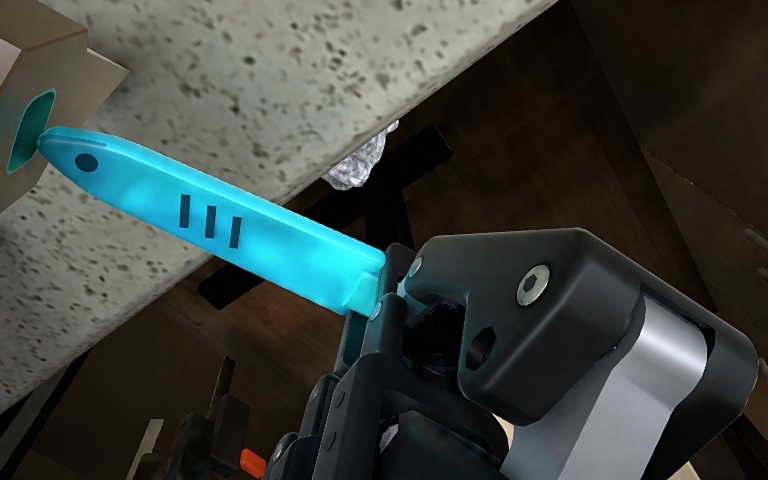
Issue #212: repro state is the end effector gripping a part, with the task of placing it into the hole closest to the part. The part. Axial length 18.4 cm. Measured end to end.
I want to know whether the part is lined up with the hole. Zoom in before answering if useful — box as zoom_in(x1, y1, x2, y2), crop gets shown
zoom_in(0, 40, 340, 380)
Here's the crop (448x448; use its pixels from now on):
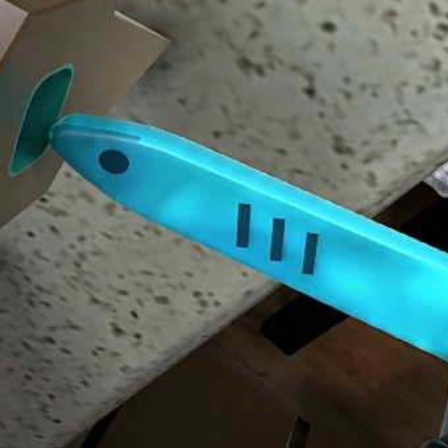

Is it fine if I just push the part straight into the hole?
Not yet. Tilt the part's rear end 2 deg towards the camera, pivoting on its leading end. Move the part 2.0 mm away from the camera. Then slide it straight in.
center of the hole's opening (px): (41,120)
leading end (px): (54,127)
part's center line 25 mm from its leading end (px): (191,190)
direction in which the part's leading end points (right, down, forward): [-0.83, -0.43, -0.37]
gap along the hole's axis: 2.8 mm
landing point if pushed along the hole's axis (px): (37,119)
